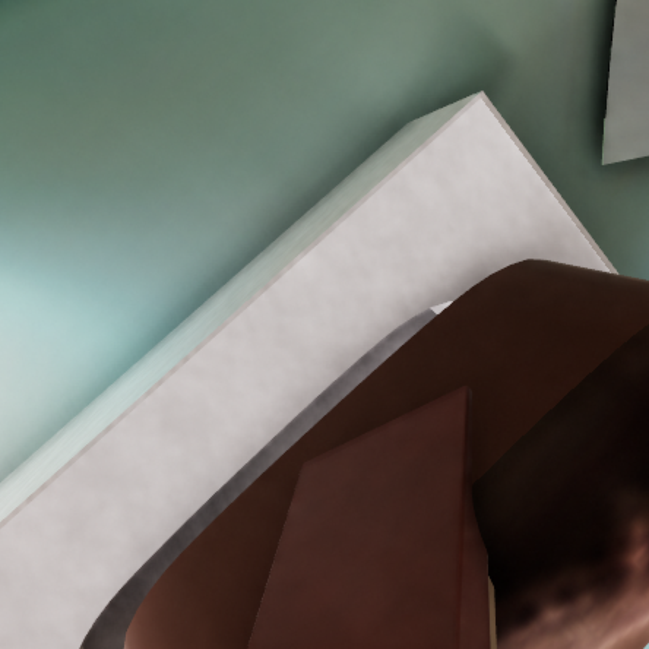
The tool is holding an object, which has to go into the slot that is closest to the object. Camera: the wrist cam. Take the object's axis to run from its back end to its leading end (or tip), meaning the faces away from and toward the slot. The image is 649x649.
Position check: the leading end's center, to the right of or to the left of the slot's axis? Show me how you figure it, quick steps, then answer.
Leading end at (383, 486), slot at (321, 522)
Gap along the axis ≈ 11.3 mm
Pushed straight in, it lands at (358, 470)
Its miss has a component of 37.4 px to the right
Scale that way ≈ 6.46 px/mm
Offset = 37.4 / 6.46 = 5.8 mm
Answer: Right
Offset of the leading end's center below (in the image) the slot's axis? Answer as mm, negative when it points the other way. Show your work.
Leading end at (383, 486), slot at (321, 522)
Gap along the axis ≈ 11.3 mm
Pushed straight in, it lands at (358, 470)
Its miss has a component of 48.9 px toward the top of the picture
Scale that way ≈ 6.66 px/mm
Offset = 48.9 / 6.66 = 7.3 mm
Answer: -7.3
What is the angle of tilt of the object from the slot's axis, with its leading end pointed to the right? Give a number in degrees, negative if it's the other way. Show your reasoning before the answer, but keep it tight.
Leading end at (383, 486)
30 mm back along its center line: (488, 580)
If it were straight, that would be at (475, 548)
The difference has a component of 14.5 px to the right
At about 8.47 px/mm, that's 14.5 / 8.47 = 1.7 mm
Its back end leans asin(1.7 / 30) = 3° that way, so its leading end points to the left
Answer: -3
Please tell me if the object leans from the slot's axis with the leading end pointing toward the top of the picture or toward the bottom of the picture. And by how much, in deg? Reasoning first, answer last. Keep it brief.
Leading end at (383, 486)
30 mm back along its center line: (488, 580)
If it were straight, that would be at (475, 548)
The difference has a component of 34.8 px toward the bottom of the picture
At about 9.18 px/mm, that's 34.8 / 9.18 = 3.8 mm
Its back end leans asin(3.8 / 30) = 7° that way, so its leading end points toward the top of the picture
Answer: 7 degrees up
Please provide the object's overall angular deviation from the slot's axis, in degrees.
8
